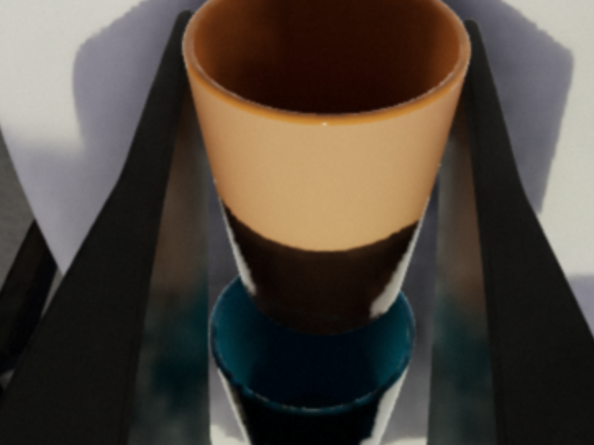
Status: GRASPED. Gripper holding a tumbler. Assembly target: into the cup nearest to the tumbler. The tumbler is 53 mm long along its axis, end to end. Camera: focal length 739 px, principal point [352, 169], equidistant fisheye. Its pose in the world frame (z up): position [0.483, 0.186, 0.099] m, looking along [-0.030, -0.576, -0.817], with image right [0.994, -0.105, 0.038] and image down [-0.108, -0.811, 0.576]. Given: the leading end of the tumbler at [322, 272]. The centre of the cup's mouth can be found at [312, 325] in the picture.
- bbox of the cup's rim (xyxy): [216, 255, 408, 407]
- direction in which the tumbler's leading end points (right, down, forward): [-0.04, 0.74, 0.67]

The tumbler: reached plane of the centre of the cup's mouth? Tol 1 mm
no
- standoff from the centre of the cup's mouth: 12 mm
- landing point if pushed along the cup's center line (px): [321, 310]
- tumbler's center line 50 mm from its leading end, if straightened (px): [326, 42]

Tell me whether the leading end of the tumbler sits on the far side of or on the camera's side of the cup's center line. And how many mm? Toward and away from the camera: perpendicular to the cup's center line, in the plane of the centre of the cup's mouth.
far side, 4 mm

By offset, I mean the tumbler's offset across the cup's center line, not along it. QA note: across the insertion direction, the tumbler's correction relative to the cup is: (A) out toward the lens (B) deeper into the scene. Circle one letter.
A

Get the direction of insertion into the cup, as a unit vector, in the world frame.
[-0.14, -0.99, -0.10]

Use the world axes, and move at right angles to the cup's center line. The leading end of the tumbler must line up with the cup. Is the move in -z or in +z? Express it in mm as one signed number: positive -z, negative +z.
-4

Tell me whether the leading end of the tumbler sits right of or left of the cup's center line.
right

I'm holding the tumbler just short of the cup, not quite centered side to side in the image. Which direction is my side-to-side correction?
Leftward.

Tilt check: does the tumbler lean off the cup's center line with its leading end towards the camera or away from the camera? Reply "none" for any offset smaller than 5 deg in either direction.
none

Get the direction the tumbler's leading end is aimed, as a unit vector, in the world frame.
[-0.14, -0.98, -0.12]
